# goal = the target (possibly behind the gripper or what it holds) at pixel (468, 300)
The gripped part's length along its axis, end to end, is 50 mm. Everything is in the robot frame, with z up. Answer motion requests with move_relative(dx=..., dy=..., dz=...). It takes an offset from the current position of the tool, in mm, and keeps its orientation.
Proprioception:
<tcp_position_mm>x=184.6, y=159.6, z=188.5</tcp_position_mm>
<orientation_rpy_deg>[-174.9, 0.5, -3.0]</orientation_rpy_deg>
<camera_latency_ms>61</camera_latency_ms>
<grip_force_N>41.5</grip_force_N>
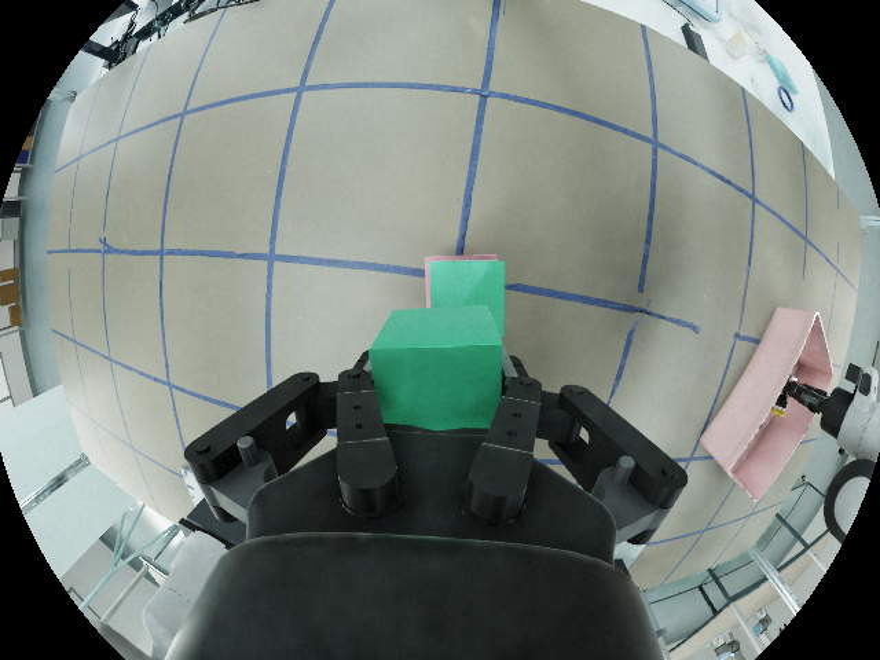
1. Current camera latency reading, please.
61 ms
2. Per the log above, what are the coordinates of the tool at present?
x=184.6, y=159.6, z=188.5
